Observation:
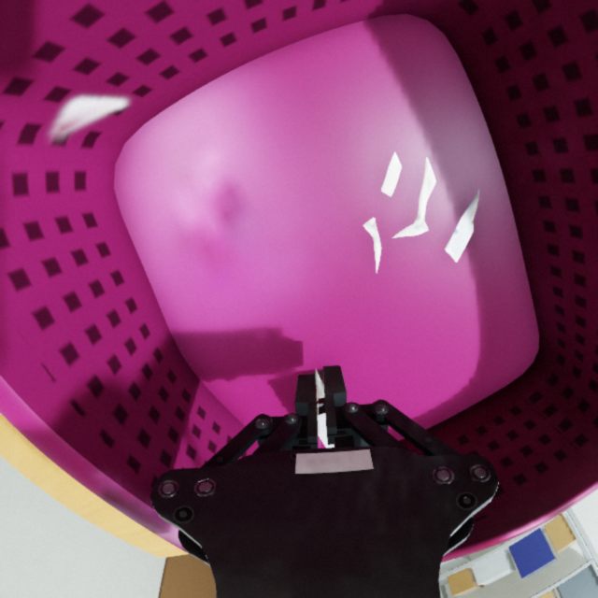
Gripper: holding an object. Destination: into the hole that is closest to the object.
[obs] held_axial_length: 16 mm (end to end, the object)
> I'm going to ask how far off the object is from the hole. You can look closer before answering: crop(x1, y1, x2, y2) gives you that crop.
crop(260, 340, 360, 440)
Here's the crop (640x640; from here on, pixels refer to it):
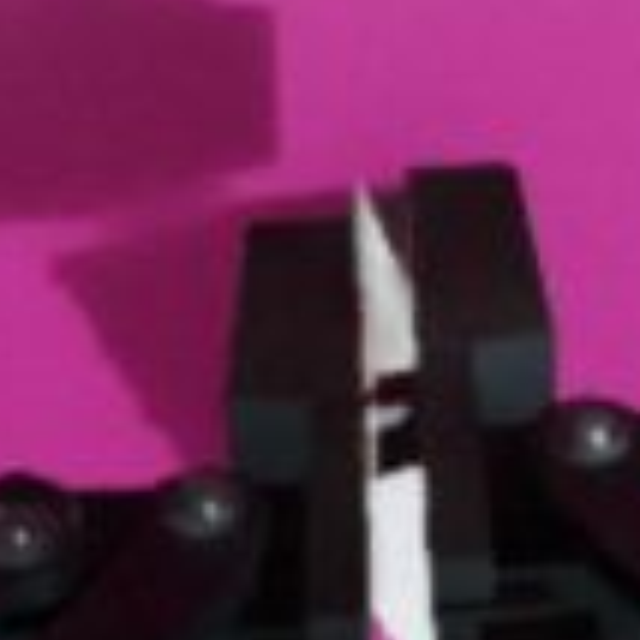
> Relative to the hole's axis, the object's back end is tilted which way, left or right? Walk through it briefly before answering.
Leading end at (392, 371)
10 mm back along its center line: (372, 253)
If it were straight, that would be at (336, 270)
The difference has a component of 40.1 px right
At about 15.38 px/mm, that's 40.1 / 15.38 = 2.6 mm
Its back end leans asin(2.6 / 10) = 15° that way, so its leading end points left
=> right
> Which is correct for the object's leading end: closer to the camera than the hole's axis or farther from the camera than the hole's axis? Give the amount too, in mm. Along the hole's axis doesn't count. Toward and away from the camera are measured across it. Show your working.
Leading end at (392, 371), hole at (376, 419)
Gap along the axis ≈ 5.1 mm
Pushed straight in, it lands at (419, 420)
Its miss has a component of 21.3 px closer to the camera
Scale that way ≈ 9.47 px/mm
Offset = 21.3 / 9.47 = 2.2 mm
=> closer, 2.2 mm
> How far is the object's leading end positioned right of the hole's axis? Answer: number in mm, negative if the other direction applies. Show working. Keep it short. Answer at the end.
Leading end at (392, 371), hole at (376, 419)
Gap along the axis ≈ 5.1 mm
Pushed straight in, it lands at (419, 420)
Its miss has a component of 37.8 px right
Scale that way ≈ 14.37 px/mm
Offset = 37.8 / 14.37 = 2.6 mm
=> +2.6
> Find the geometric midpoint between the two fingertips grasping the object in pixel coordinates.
(384, 249)
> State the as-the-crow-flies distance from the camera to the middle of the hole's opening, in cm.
14.1 cm
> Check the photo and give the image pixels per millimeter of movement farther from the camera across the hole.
9.4
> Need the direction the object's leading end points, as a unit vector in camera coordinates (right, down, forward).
[0.17, 0.93, 0.32]
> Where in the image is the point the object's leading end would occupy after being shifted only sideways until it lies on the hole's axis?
(348, 372)
